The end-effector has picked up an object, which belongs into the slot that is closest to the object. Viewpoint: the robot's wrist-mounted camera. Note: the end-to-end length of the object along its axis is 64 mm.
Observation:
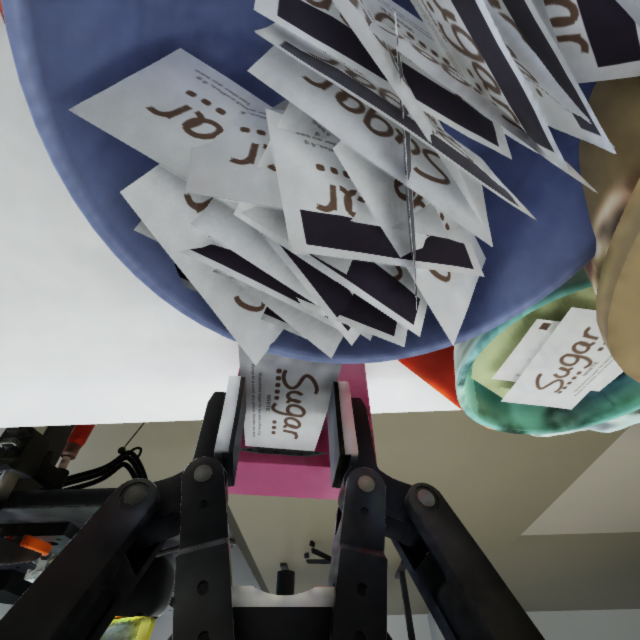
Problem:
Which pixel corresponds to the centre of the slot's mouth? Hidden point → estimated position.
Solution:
[281, 451]

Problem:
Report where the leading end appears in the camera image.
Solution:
[280, 448]

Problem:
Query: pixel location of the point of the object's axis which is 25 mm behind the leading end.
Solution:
[284, 413]

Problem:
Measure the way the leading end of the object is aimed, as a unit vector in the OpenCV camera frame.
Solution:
[-0.15, 0.83, 0.54]

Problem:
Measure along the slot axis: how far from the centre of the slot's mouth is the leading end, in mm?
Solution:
2 mm

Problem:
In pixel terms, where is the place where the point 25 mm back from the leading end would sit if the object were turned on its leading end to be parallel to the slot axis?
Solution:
[283, 419]

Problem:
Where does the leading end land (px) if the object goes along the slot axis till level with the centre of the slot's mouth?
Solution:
[279, 450]

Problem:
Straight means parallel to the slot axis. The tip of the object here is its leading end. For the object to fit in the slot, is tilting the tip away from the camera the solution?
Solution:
Yes

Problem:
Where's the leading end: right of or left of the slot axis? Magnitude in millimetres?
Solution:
1 mm left

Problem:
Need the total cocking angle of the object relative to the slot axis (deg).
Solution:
8.5

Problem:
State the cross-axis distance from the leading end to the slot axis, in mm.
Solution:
1
